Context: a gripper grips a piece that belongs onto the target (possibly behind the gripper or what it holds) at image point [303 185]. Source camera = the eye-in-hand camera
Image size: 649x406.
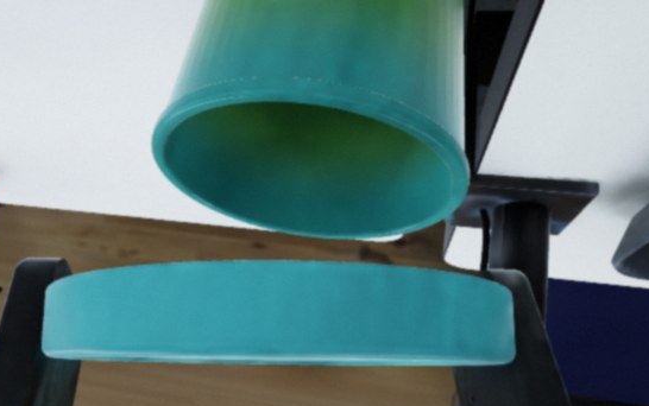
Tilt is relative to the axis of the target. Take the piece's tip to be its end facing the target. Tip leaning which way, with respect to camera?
Toward the camera.
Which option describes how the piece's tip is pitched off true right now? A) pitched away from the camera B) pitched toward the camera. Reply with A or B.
B
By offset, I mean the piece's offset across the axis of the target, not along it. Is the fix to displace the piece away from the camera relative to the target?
Yes
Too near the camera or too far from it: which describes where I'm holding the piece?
Too near the camera.
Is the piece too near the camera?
Yes
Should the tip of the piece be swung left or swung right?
It should be swung right.
